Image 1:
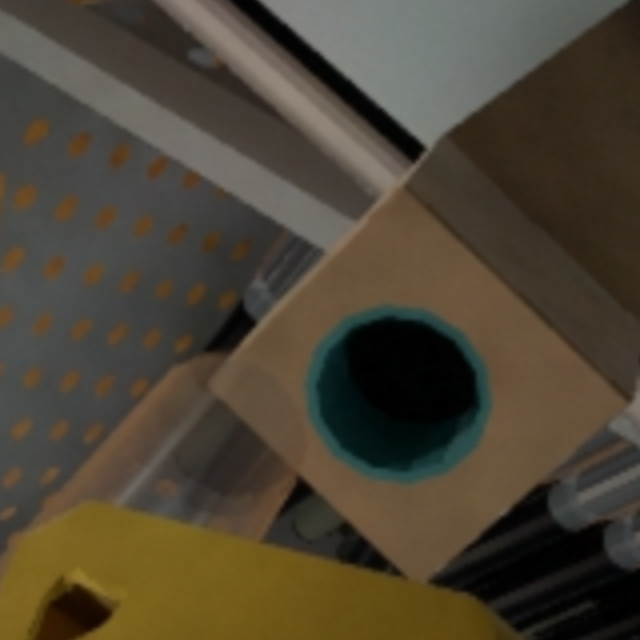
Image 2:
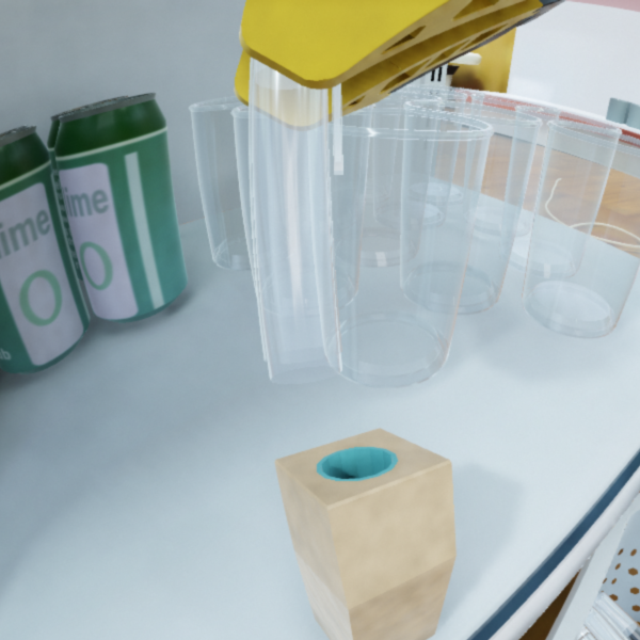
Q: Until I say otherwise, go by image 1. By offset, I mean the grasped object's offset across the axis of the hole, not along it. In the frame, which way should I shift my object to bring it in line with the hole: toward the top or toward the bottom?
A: bottom
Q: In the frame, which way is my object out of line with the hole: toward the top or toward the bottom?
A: top
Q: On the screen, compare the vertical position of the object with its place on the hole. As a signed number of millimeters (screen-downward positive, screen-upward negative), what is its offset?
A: -2.8 mm
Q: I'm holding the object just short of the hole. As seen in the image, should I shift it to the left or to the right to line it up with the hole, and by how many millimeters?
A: To the right, 8.7 mm
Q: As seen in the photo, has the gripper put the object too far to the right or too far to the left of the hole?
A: It has put it too far to the left.
